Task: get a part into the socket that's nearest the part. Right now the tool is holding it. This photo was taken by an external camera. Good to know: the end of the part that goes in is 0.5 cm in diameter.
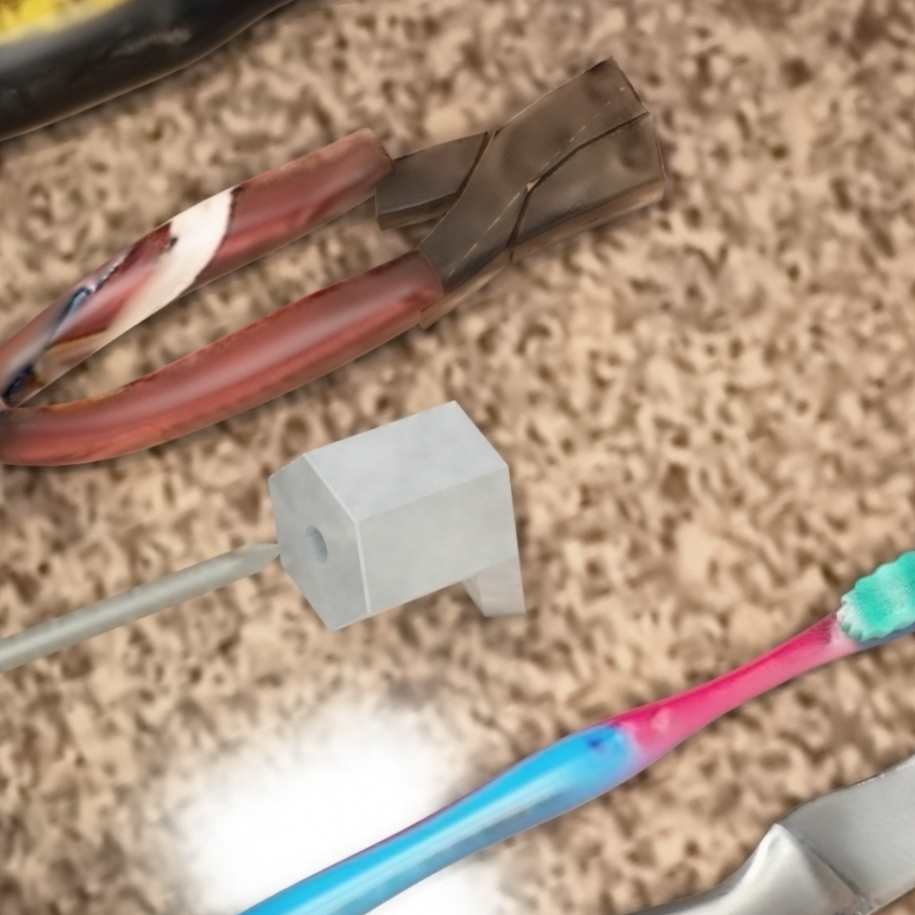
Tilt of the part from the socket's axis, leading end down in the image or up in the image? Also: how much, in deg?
1° up
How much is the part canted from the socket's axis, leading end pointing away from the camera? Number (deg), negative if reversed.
-7
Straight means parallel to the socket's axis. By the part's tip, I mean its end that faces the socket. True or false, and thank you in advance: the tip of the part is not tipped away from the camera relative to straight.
True
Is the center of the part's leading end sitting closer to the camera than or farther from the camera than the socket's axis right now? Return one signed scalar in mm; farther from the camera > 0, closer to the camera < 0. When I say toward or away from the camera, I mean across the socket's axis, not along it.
3
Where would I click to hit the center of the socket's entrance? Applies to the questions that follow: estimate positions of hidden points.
x=316, y=544
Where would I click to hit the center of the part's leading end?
x=280, y=547
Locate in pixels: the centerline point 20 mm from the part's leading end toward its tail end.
x=169, y=591
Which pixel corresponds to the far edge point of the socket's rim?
x=308, y=547
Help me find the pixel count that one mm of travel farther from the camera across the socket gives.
2.6
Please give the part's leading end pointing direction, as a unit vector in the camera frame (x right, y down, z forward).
[0.86, -0.35, 0.37]
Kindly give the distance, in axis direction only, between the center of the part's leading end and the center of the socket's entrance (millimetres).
5
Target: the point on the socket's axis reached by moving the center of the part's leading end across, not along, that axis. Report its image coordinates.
x=291, y=553
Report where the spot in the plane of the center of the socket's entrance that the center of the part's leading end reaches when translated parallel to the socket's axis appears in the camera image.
x=305, y=538
